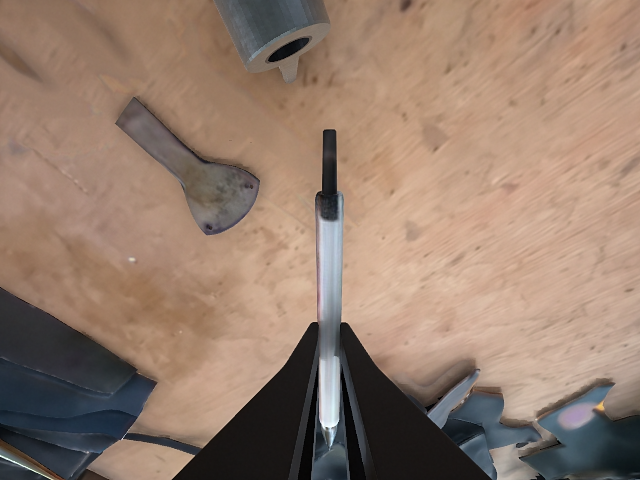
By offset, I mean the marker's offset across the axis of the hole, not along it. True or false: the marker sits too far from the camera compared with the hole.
False
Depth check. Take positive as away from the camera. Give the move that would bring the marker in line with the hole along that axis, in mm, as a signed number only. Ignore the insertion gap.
+2.9
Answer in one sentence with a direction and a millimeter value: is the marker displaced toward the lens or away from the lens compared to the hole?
It is displaced 2.9 mm toward the lens.
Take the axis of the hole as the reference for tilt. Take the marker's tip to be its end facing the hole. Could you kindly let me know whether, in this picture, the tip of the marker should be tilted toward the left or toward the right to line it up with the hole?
The tip should be tilted toward the left.
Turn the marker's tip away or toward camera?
toward
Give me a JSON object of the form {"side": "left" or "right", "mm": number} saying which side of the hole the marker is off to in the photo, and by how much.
{"side": "right", "mm": 2.5}
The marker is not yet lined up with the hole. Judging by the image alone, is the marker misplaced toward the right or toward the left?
Toward the right
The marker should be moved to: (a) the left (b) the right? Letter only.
a
